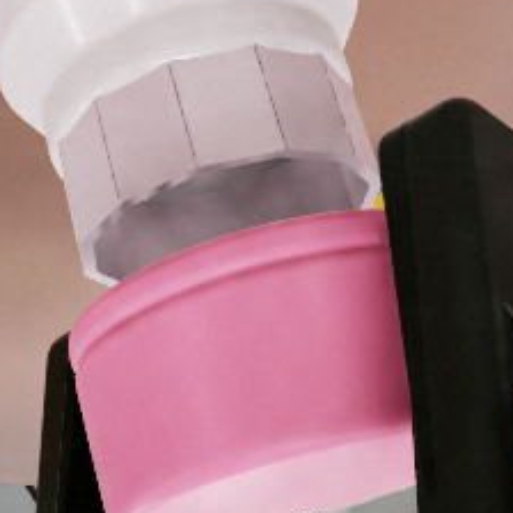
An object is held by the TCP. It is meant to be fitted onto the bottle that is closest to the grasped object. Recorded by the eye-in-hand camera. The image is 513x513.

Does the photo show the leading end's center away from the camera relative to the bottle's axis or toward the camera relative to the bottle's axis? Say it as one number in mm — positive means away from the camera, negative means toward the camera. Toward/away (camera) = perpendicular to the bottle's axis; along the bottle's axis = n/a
-8.3
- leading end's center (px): [264, 295]
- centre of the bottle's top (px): [230, 229]
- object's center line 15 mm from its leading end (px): [305, 444]
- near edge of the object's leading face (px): [245, 223]
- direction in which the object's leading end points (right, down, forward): [-0.22, -0.90, 0.38]
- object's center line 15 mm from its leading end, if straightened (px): [307, 443]
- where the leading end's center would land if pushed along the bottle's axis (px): [235, 195]
